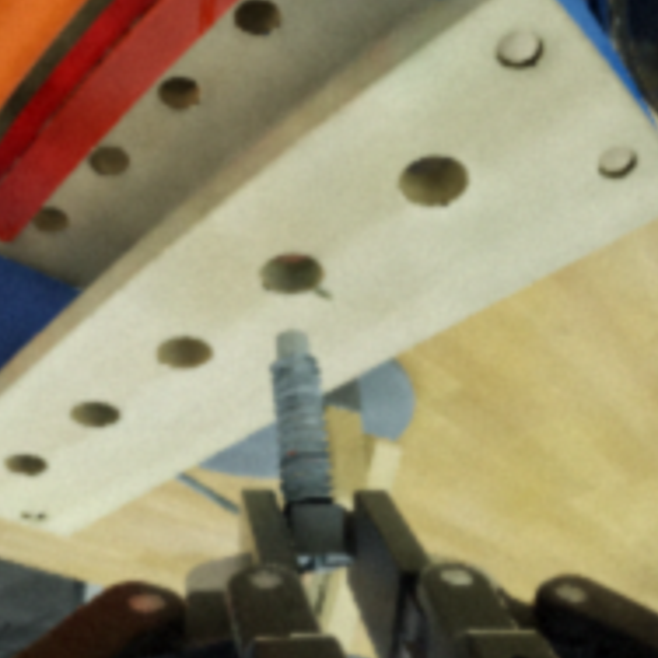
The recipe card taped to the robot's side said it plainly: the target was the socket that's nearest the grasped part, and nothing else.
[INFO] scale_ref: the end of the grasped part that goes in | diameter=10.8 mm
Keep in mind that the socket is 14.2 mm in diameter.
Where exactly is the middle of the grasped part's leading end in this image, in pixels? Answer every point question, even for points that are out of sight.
[291, 336]
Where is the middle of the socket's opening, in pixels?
[292, 275]
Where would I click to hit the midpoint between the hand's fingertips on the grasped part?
[310, 534]
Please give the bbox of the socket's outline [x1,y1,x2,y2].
[260, 254, 323, 295]
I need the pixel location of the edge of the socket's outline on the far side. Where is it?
[293, 295]
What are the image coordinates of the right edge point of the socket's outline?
[324, 273]
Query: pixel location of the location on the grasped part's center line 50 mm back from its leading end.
[312, 558]
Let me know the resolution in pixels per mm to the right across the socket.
4.4
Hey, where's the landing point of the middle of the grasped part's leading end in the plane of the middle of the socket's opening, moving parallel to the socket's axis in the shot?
[286, 287]
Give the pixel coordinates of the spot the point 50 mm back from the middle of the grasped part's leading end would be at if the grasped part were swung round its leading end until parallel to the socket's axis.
[306, 547]
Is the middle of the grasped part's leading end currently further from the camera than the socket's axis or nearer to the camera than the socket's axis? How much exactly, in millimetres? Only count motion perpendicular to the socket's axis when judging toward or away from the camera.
further, 4.1 mm
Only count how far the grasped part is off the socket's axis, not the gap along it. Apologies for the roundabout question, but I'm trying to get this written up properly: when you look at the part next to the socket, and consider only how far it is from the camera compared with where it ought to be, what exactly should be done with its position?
Move it closer to the camera
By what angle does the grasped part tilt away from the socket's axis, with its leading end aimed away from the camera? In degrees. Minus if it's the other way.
-9
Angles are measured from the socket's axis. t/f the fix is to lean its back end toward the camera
true
